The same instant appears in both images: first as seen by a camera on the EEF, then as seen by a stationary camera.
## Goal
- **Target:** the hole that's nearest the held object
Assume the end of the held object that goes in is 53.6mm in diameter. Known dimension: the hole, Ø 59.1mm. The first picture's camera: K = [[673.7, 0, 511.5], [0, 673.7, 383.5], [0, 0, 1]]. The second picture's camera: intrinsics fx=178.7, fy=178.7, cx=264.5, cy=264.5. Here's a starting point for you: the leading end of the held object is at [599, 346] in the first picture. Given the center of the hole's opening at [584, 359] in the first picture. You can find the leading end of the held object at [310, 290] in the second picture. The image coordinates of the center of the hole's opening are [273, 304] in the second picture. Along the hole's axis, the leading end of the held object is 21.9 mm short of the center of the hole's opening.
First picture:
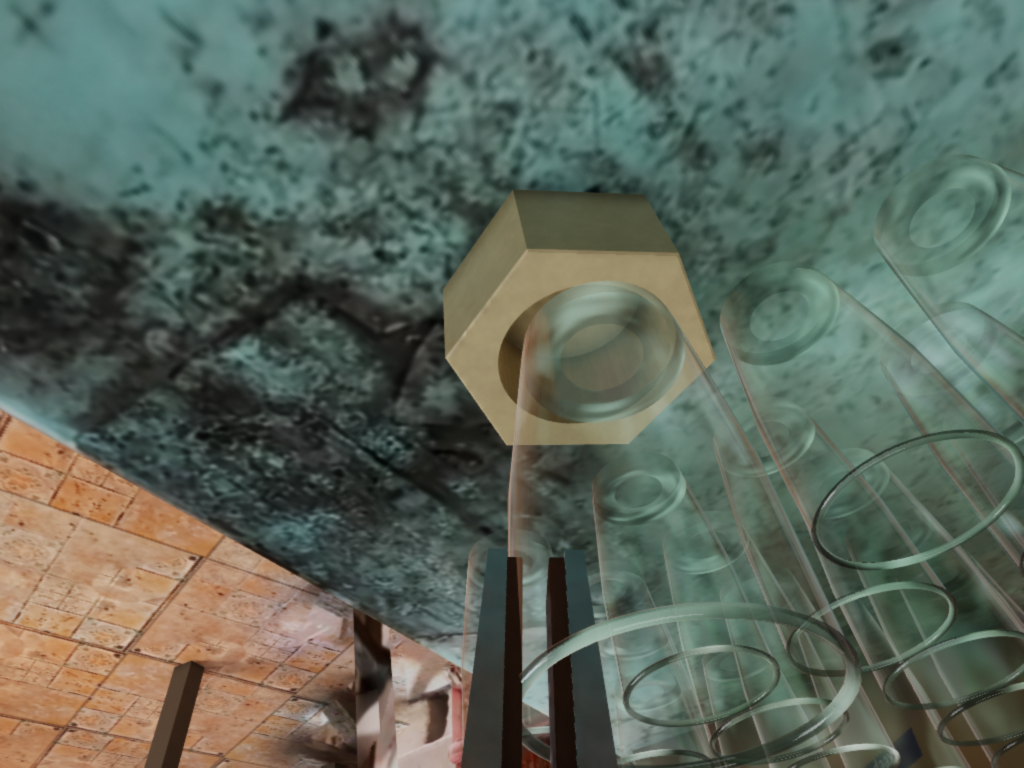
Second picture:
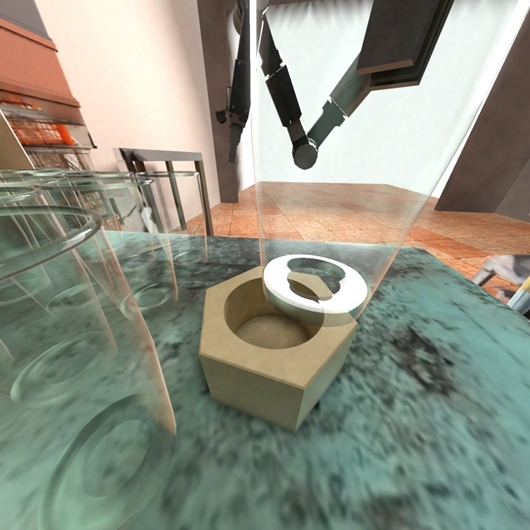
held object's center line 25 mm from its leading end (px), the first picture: [612, 401]
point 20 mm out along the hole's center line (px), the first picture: [595, 397]
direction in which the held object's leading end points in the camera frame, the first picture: [-0.04, -0.63, 0.77]
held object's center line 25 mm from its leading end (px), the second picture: [320, 240]
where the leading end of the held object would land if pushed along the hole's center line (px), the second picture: [305, 322]
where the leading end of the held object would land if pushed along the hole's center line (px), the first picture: [585, 306]

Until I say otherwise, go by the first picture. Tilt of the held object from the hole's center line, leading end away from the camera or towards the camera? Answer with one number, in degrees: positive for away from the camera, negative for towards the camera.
1

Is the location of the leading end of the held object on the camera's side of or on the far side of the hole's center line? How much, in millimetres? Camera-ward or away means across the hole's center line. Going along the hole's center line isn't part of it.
21 mm to the camera's side

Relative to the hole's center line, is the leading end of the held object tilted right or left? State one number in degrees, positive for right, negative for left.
3

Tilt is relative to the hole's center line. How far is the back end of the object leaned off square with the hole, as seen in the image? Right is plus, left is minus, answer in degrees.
-3°

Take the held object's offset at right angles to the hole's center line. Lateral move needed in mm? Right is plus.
-6 mm

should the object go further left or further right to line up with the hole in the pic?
further left

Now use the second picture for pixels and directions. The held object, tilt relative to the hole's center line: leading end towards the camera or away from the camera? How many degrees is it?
3° towards
